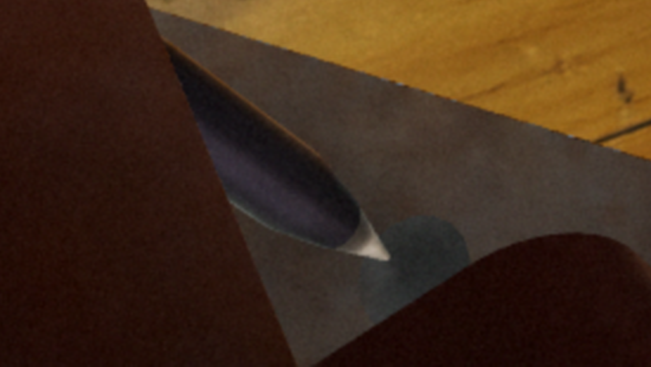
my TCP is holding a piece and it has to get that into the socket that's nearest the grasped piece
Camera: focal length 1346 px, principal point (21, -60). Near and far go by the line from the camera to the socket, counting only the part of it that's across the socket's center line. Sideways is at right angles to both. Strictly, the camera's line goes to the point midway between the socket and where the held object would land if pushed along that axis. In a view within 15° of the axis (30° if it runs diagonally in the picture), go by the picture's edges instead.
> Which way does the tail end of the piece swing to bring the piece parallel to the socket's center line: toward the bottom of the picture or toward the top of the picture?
up
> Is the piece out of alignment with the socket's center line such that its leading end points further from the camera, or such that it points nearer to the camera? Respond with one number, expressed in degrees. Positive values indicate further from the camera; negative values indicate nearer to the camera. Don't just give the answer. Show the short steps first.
Leading end at (385, 256)
20 mm back along its center line: (264, 170)
If it were straight, that would be at (261, 157)
The difference has a component of 10.3 px nearer to the camera
At about 7.93 px/mm, that's 10.3 / 7.93 = 1.3 mm
Its tail end leans asin(1.3 / 20) = 4° that way, so its leading end points further from the camera
Answer: 4
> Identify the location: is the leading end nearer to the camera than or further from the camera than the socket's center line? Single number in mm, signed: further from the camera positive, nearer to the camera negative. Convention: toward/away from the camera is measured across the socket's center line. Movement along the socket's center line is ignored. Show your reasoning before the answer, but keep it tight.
Leading end at (385, 256), socket at (412, 272)
Gap along the axis ≈ 6.3 mm
Pushed straight in, it lands at (421, 285)
Its miss has a component of 15.0 px nearer to the camera
Scale that way ≈ 8.36 px/mm
Offset = 15.0 / 8.36 = 1.8 mm
Answer: -1.8
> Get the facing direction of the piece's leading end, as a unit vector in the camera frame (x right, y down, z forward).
[0.68, 0.50, 0.54]
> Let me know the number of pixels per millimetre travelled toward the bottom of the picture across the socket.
10.1
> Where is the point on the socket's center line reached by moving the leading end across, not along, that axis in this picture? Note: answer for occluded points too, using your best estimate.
(376, 244)
